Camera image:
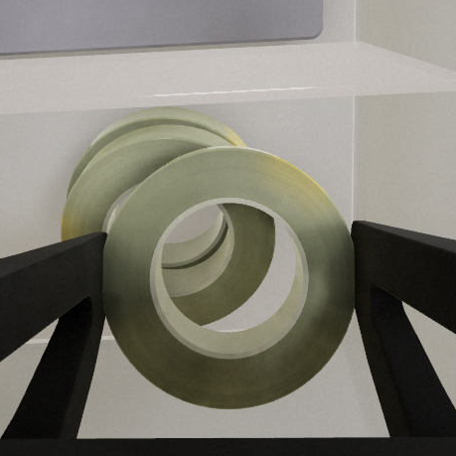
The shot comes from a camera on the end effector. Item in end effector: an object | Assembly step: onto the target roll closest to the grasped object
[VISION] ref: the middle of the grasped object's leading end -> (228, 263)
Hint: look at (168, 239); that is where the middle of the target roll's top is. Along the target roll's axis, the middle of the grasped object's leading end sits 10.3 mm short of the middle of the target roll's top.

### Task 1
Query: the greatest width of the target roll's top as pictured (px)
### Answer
216
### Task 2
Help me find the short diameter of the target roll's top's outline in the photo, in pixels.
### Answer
191
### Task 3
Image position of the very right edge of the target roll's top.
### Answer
(275, 248)
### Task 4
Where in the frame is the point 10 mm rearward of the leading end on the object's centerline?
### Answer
(229, 277)
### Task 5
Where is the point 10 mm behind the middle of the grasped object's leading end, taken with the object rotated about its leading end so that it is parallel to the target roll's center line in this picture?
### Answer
(229, 291)
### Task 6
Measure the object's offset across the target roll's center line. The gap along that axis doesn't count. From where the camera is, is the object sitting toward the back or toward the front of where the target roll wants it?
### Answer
front
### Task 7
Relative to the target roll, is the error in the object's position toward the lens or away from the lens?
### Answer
Toward the lens
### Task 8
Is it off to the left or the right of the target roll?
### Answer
right
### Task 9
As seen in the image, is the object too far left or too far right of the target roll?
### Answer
Too far right
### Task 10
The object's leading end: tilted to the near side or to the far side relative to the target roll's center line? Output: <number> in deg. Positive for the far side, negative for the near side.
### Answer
17
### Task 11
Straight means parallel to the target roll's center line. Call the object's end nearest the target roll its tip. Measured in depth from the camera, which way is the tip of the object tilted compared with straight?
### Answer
Away from the camera
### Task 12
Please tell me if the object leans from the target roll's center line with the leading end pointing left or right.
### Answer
Right
